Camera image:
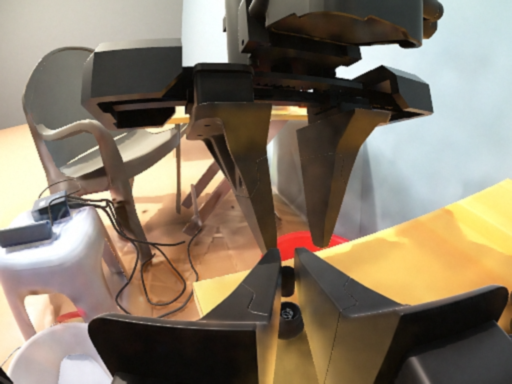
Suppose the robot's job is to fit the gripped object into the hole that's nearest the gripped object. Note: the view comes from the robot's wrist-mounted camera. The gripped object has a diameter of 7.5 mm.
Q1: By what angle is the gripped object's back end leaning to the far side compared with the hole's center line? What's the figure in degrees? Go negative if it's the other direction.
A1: +2
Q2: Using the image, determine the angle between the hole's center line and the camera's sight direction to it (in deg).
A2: 39
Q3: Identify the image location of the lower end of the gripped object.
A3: [285, 291]
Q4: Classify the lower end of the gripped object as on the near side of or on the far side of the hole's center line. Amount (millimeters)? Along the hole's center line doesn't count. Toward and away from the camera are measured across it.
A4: 9 mm to the far side
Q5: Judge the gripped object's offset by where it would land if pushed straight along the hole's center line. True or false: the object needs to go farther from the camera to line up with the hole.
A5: False
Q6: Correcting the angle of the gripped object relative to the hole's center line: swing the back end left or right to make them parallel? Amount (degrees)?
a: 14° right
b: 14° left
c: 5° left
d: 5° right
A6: d
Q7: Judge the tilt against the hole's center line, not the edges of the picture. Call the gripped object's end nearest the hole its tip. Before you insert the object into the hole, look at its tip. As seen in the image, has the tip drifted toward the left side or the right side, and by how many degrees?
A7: The right side, 5 degrees
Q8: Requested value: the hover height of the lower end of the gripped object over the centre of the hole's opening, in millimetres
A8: 2
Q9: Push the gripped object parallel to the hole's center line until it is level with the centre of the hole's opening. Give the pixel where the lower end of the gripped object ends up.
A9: [285, 295]
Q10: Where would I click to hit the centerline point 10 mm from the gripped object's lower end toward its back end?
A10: [286, 275]
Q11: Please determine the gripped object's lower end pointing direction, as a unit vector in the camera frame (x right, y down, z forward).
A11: [0.04, 0.92, 0.40]
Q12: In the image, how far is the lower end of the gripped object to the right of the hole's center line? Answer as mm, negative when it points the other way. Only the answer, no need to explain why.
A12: -2
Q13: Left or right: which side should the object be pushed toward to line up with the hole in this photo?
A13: right
